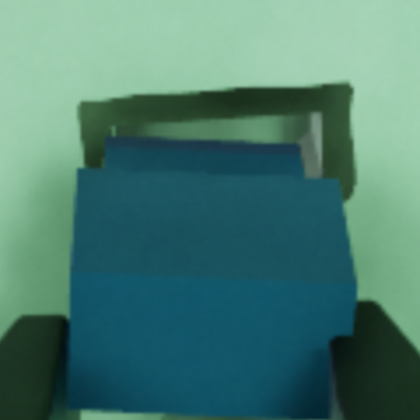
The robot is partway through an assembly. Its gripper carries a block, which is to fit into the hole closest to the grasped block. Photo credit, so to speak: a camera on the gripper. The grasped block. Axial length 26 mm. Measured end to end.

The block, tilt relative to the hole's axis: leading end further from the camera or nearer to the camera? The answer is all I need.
nearer

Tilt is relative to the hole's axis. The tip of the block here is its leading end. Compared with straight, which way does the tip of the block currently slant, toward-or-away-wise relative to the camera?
Toward the camera
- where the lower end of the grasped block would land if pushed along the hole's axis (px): [199, 169]
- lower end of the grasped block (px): [200, 180]
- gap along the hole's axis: 2.4 mm

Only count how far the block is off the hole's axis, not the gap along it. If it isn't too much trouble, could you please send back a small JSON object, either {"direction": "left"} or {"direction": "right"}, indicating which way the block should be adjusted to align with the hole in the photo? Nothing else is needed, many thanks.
{"direction": "right"}

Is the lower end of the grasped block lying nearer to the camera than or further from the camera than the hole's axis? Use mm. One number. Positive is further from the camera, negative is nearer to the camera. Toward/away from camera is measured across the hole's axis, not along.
-0.5
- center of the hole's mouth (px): [218, 171]
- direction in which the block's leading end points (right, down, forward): [0.04, -0.50, 0.87]
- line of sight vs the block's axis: 28°
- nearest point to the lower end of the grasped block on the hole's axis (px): [220, 182]
